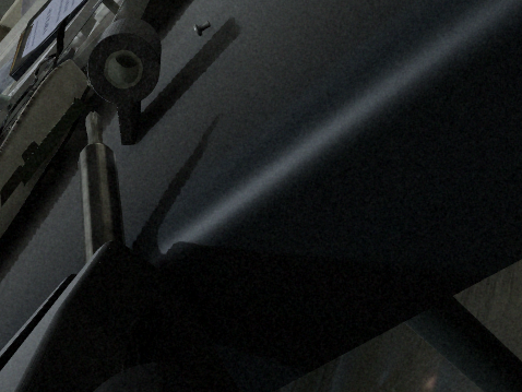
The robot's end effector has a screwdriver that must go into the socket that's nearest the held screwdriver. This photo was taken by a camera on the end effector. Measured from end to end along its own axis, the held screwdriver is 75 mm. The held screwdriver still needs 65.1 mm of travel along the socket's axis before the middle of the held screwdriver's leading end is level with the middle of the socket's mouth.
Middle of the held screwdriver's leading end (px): (93, 113)
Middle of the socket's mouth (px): (123, 69)
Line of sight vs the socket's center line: 8°
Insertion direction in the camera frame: [0.03, -0.19, 0.98]
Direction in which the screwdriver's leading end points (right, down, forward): [-0.08, -0.57, 0.82]
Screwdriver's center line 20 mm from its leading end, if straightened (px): (84, 133)
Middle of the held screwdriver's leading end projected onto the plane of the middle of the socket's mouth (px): (111, 69)
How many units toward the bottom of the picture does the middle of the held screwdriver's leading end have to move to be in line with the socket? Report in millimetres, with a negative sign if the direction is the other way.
0.0
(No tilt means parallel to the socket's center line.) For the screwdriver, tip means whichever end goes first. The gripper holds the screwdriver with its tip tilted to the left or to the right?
The tip is tilted to the left.
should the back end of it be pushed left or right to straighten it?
left
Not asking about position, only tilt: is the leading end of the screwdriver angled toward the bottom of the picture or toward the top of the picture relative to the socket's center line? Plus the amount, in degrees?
24° up
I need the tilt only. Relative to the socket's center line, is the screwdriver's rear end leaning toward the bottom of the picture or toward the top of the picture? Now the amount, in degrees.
24° down
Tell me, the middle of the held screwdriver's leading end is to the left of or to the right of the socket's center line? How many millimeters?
3.1 mm left
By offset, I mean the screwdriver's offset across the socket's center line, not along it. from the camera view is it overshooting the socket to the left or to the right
to the left
